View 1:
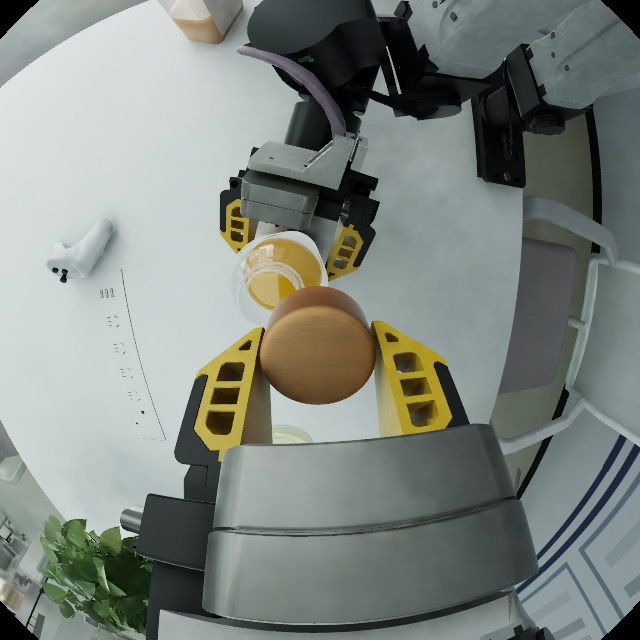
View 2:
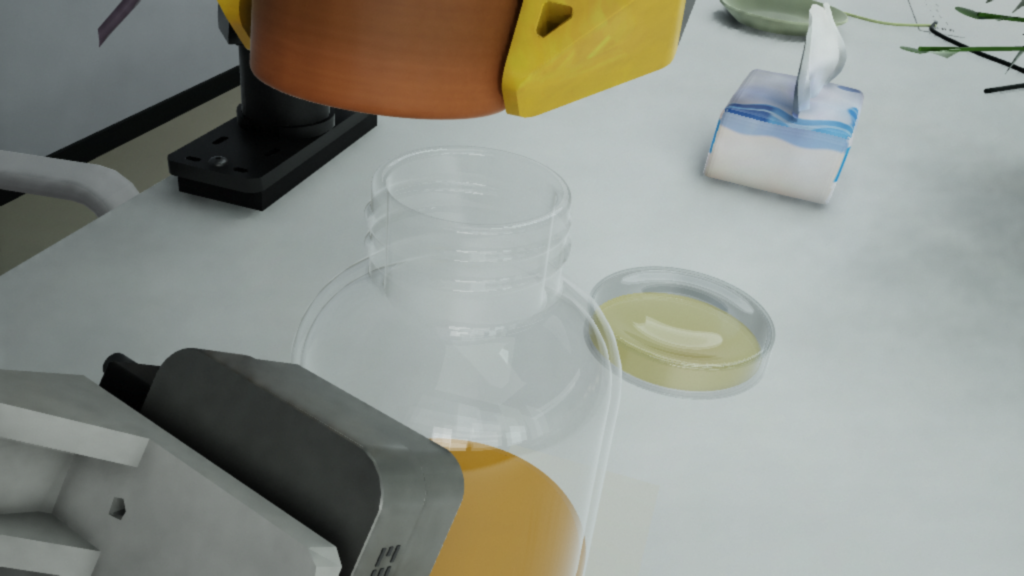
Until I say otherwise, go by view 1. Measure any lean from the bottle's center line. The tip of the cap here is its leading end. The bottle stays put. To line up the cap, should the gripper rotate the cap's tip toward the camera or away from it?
Rotate the tip 8° away from the camera.

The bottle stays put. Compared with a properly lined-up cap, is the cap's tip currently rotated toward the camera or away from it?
The tip is rotated 8° toward the camera.

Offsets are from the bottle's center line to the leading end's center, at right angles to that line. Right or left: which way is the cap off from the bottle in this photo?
It's off to the right.

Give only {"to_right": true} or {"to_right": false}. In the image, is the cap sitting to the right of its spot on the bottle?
{"to_right": true}

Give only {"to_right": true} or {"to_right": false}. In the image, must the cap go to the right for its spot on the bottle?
{"to_right": false}

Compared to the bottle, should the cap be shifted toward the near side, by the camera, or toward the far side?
Toward the near side, 9.1 mm.
